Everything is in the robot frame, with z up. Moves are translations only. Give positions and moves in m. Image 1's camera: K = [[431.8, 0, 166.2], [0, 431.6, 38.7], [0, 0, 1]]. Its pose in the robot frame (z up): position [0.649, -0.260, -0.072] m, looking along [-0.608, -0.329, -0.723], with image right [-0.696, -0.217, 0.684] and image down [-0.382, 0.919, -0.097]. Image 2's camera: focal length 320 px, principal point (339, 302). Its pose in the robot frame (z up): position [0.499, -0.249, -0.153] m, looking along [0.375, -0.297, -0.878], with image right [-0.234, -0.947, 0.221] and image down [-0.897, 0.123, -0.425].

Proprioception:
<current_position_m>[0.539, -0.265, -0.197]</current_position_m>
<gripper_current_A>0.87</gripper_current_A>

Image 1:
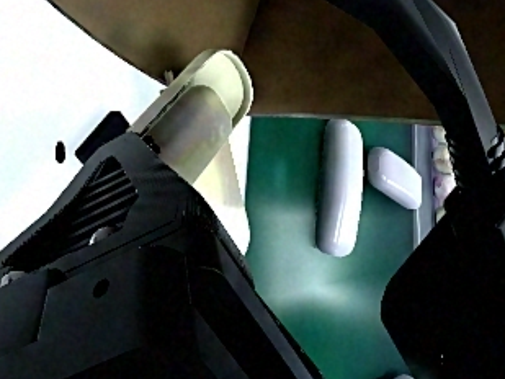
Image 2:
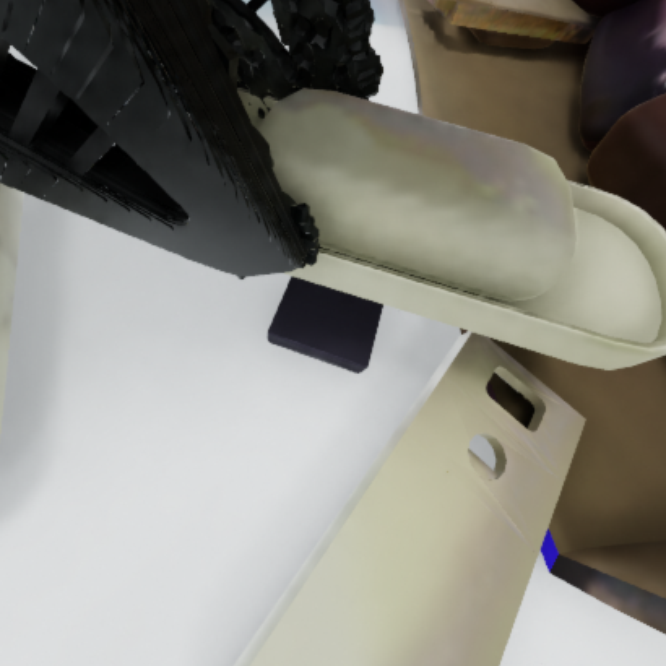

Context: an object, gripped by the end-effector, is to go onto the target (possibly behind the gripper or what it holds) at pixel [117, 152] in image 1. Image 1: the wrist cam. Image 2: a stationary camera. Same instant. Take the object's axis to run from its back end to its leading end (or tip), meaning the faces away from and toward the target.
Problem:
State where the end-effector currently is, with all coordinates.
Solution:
[0.539, -0.265, -0.197]
